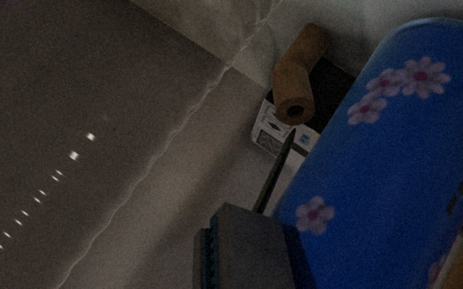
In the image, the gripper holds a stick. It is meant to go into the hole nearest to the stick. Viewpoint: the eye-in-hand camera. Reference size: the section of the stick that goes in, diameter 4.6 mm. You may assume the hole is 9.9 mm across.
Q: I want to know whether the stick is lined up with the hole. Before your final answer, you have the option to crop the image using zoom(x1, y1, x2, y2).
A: zoom(250, 90, 350, 190)
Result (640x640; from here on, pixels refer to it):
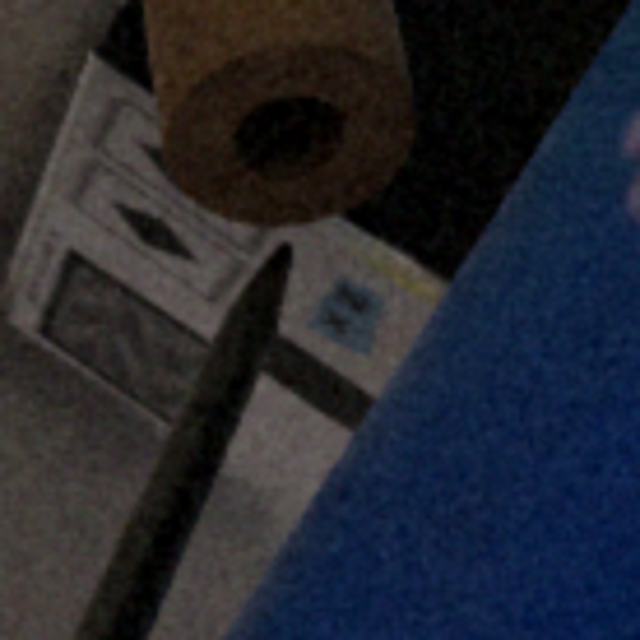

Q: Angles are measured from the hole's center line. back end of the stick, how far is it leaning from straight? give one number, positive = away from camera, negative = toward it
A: -24°
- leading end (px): x=286, y=246
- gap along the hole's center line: 0.73 cm

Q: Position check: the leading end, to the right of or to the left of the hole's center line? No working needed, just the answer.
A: left

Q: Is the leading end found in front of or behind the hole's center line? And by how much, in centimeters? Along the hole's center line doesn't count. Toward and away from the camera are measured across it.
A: behind, 0.55 cm

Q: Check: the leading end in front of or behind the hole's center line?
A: behind
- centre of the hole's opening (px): x=289, y=138
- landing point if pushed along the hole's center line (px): x=275, y=186
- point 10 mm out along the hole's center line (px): x=304, y=220
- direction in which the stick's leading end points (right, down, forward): [0.32, -0.45, 0.84]
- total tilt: 27°
